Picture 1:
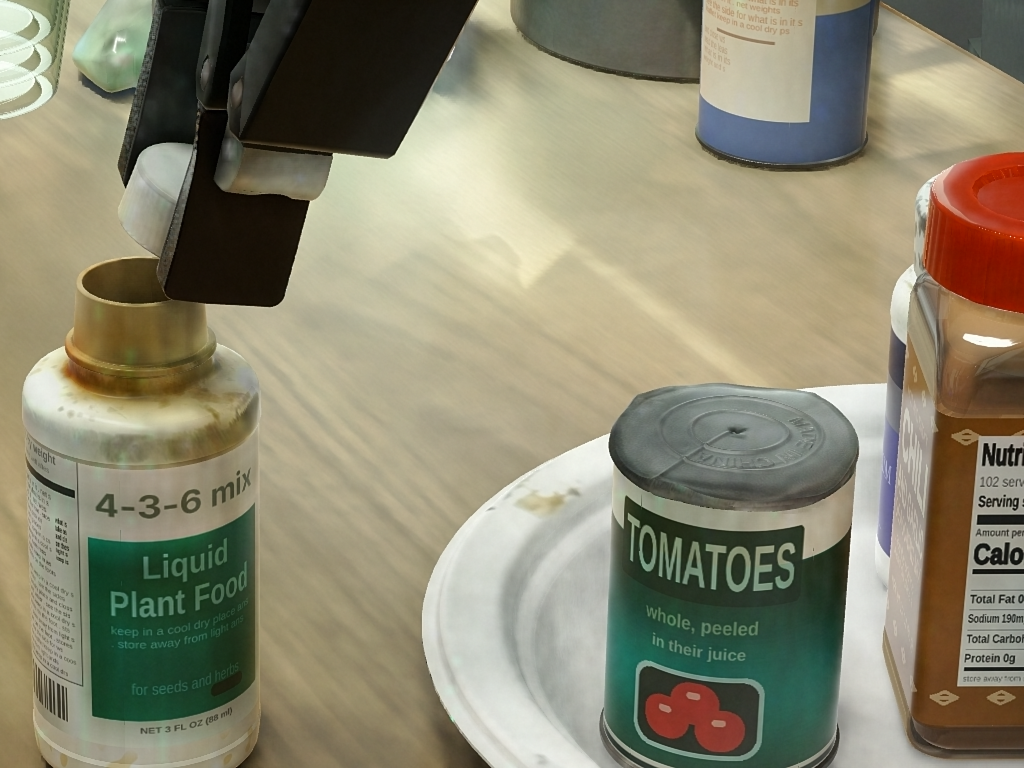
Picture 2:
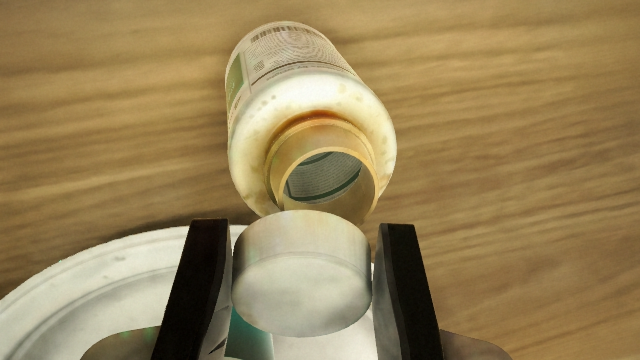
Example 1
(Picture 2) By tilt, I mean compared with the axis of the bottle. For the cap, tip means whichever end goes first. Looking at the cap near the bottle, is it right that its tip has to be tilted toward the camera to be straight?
No
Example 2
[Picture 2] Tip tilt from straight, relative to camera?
15.0° toward the camera.
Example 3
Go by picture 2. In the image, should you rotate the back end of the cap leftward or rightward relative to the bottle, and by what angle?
Rightward, 11.8°
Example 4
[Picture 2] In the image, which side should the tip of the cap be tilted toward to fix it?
Left
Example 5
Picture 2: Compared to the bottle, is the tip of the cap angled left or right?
Right.
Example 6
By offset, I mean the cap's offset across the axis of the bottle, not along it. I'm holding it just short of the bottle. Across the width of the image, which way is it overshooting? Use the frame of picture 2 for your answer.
To the left.
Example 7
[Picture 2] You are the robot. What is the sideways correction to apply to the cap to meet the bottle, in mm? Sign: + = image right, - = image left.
+9.1 mm
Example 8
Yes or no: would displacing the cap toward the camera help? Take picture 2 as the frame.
Yes
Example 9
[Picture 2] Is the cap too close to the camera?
No.
